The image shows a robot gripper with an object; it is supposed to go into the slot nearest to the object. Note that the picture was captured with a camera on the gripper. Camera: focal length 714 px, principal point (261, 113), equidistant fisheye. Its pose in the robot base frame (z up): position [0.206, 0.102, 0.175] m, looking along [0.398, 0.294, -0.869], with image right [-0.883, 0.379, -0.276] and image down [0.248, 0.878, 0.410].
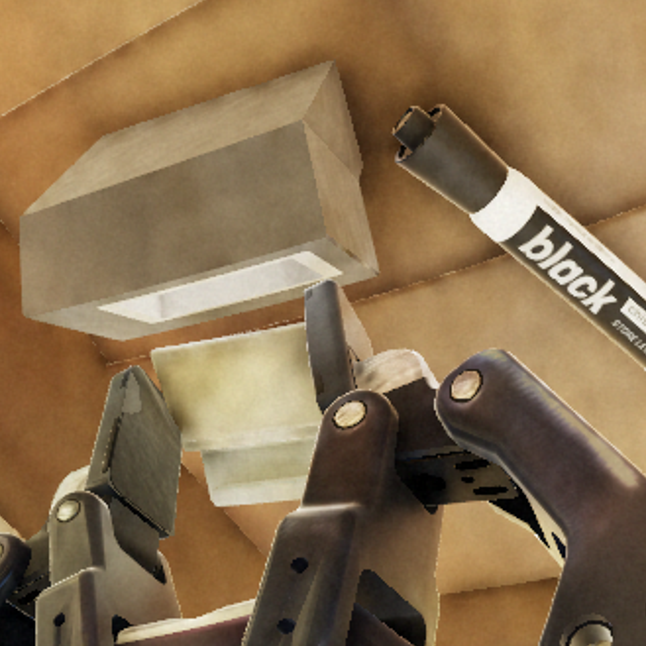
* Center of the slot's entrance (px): (220, 292)
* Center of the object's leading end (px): (248, 332)
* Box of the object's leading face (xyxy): [147, 311, 346, 350]
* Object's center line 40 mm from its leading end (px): (281, 494)
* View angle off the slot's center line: 75 degrees
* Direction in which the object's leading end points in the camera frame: [-0.20, -0.94, 0.27]
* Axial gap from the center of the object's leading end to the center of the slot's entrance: 9.3 mm
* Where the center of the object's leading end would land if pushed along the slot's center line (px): (242, 294)
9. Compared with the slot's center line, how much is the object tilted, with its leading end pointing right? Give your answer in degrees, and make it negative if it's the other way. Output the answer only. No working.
-2
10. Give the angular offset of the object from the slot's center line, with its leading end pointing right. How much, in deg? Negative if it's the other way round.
-2
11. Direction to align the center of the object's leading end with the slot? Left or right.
Left
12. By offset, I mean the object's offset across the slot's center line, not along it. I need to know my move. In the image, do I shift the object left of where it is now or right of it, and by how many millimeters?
Left of it, 5.0 mm
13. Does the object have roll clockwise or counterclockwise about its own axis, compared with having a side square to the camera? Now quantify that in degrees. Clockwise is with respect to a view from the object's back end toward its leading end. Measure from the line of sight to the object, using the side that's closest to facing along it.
Counterclockwise, 21 degrees
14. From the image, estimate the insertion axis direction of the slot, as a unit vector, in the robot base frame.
[0.12, -0.68, -0.73]
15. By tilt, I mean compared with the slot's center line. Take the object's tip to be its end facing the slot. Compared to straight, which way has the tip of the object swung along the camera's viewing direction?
Toward the camera
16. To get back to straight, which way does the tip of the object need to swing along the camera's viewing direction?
Away from the camera
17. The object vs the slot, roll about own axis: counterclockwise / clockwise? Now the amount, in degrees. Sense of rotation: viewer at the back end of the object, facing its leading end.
Clockwise, 2 degrees
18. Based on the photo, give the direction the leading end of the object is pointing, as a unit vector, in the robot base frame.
[0.04, -0.82, -0.57]
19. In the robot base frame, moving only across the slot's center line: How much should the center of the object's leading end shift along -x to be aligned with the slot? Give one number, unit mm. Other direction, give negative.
-2.2
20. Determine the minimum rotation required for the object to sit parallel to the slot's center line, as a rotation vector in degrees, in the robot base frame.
[12, -2, 4]
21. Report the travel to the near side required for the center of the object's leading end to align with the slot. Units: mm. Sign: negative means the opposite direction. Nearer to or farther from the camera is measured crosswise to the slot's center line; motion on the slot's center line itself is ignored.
+4.7
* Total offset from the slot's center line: 6.9 mm
